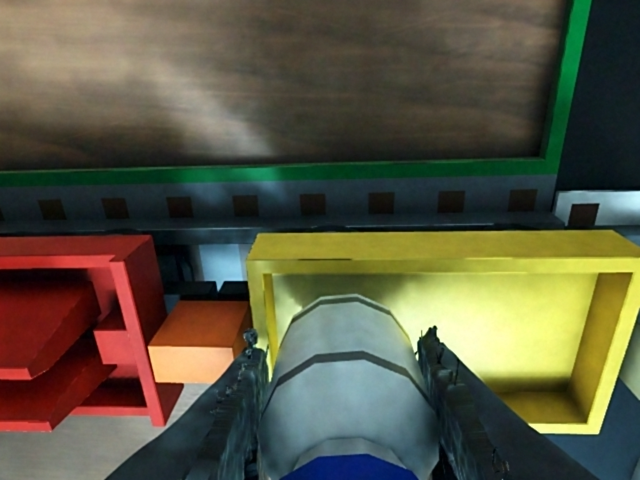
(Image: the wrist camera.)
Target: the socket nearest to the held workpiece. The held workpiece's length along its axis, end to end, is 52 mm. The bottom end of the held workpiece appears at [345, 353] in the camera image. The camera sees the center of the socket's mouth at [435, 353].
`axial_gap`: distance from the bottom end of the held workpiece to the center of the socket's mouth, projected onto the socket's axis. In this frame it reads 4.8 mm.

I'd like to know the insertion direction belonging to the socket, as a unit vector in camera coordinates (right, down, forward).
[0.05, -0.40, 0.92]
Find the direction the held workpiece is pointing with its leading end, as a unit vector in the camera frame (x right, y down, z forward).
[0.04, -0.27, 0.96]
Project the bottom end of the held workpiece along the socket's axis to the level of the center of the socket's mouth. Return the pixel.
[344, 341]
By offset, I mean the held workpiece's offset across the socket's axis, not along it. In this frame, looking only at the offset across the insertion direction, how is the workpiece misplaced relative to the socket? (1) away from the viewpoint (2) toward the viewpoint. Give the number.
2
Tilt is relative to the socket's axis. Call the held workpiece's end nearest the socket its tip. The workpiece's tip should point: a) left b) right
b
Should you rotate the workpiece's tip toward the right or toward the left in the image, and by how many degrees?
Toward the right, 2°
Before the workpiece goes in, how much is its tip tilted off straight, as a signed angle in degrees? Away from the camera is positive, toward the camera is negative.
+7°
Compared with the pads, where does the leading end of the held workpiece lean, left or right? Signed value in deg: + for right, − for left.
0
